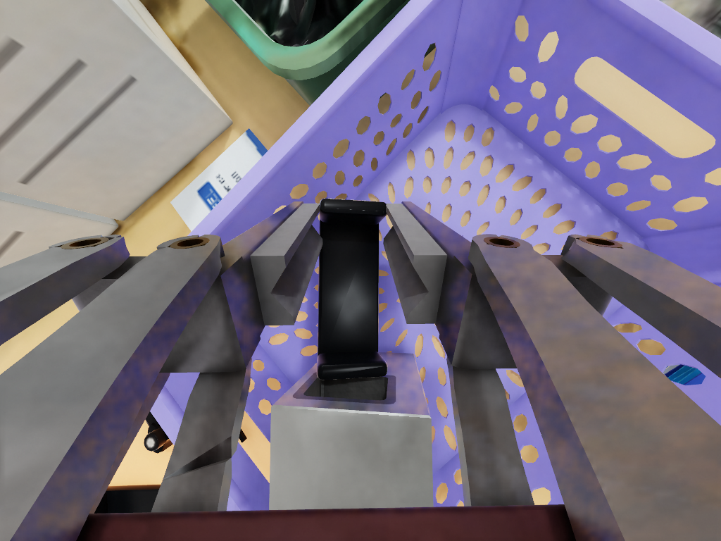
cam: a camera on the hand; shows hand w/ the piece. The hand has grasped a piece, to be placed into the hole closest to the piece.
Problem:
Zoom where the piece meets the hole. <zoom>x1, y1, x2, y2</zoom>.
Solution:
<zoom>210, 170, 480, 440</zoom>
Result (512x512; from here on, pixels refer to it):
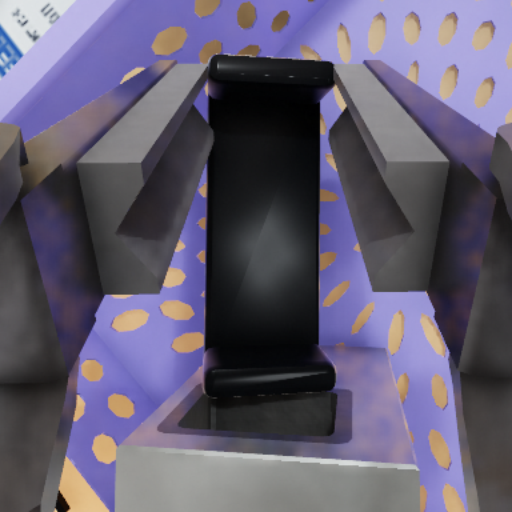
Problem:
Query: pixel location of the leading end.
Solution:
[265, 380]
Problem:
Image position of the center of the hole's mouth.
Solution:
[263, 408]
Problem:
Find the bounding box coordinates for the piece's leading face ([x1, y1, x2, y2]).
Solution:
[202, 363, 338, 402]
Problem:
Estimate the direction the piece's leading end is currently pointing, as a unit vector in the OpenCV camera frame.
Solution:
[-0.01, 1.00, -0.05]
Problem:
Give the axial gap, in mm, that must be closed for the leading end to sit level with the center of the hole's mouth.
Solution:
1.3 mm
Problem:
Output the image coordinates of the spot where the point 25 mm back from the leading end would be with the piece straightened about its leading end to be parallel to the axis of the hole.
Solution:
[265, 275]
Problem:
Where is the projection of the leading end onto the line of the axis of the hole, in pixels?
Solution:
[263, 401]
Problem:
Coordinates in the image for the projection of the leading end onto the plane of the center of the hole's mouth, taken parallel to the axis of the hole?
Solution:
[266, 386]
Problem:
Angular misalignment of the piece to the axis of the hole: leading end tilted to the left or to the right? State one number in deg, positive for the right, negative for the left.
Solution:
-0.6
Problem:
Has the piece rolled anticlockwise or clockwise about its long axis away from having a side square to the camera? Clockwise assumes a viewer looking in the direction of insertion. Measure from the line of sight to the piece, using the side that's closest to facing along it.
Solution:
Anticlockwise
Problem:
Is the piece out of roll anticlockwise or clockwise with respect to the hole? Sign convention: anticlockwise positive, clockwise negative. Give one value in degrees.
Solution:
17.5
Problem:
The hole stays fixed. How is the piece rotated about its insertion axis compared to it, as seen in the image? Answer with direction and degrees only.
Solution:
counterclockwise 17.5 degrees
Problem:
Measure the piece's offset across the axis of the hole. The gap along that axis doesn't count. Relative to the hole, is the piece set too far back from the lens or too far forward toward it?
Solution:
Too far back from the lens, 13.4 mm.
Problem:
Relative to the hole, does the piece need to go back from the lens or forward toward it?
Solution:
Forward toward the lens, 13.4 mm.
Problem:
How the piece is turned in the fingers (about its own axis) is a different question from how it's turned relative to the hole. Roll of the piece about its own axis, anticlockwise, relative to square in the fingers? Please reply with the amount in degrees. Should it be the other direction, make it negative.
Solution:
8.3
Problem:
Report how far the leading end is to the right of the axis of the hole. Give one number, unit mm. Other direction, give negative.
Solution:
0.6
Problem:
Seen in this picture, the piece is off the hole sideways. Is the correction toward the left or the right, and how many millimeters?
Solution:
Toward the left, 0.6 mm
